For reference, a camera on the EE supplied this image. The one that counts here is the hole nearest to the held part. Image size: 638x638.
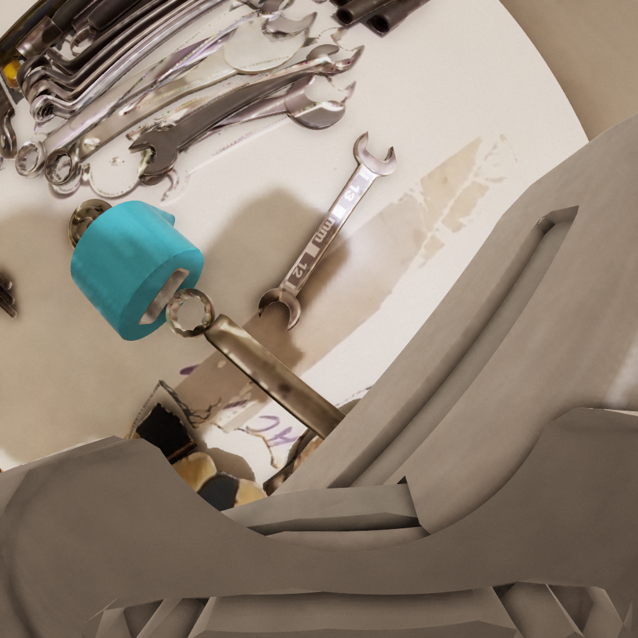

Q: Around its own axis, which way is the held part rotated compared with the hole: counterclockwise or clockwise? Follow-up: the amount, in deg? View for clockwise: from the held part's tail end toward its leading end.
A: Clockwise, 8°

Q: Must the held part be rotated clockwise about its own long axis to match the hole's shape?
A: No

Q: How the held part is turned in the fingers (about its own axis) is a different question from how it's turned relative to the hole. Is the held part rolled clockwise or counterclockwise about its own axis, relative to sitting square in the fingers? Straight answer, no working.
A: Clockwise

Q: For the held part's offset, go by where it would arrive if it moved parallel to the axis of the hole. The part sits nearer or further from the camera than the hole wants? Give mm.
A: Further, 8.9 mm.

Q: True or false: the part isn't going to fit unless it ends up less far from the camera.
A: True

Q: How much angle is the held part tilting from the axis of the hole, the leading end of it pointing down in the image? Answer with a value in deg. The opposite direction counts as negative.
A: 0

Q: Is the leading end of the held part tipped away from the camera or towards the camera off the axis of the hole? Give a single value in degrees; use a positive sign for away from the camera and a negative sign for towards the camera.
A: 5

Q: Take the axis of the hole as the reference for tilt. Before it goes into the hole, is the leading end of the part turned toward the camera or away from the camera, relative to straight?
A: away
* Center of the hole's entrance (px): [164, 296]
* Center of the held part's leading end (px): [173, 298]
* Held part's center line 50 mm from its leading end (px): [255, 371]
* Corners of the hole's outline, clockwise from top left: [175, 269], [188, 273], [154, 321], [138, 322]
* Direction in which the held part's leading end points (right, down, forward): [-0.78, -0.62, 0.06]
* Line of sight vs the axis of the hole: 67°
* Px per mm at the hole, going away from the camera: 0.9
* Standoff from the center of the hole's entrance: 0.4 mm
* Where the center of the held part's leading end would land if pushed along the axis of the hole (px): [173, 297]
